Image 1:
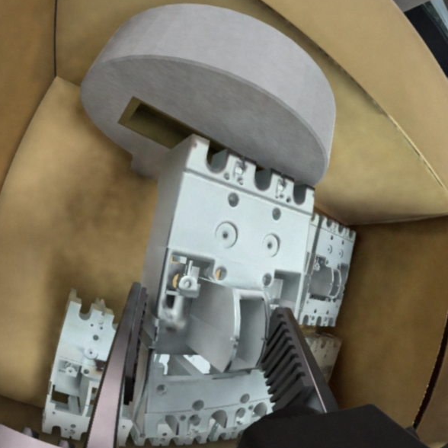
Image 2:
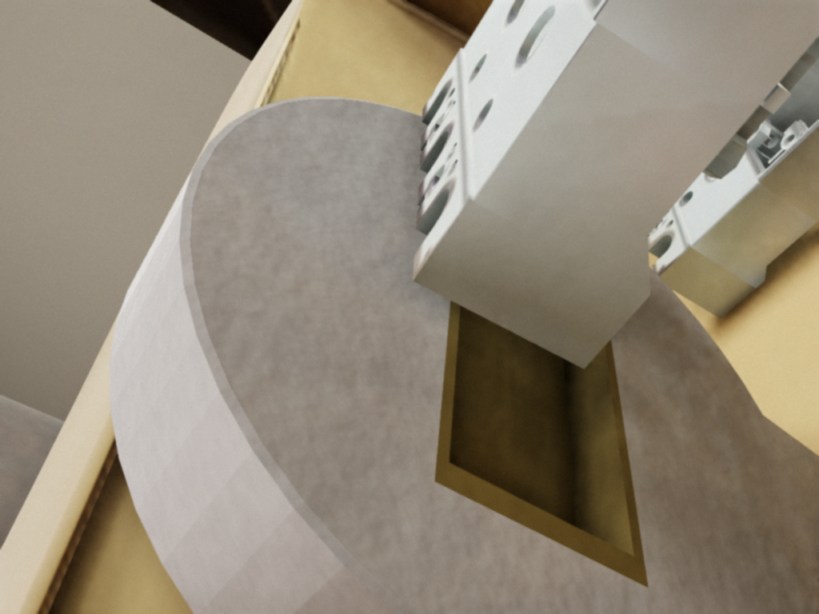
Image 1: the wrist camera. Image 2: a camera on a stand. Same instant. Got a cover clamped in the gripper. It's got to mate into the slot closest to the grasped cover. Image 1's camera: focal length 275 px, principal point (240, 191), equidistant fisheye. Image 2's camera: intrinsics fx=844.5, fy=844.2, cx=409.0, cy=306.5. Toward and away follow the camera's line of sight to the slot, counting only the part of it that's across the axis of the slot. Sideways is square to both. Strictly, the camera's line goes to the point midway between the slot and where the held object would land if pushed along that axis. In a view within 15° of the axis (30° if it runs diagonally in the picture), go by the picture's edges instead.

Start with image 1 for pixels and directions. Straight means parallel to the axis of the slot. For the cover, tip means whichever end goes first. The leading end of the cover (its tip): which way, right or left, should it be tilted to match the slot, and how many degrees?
Right, 6°
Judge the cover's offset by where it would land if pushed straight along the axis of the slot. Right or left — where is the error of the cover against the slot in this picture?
Right
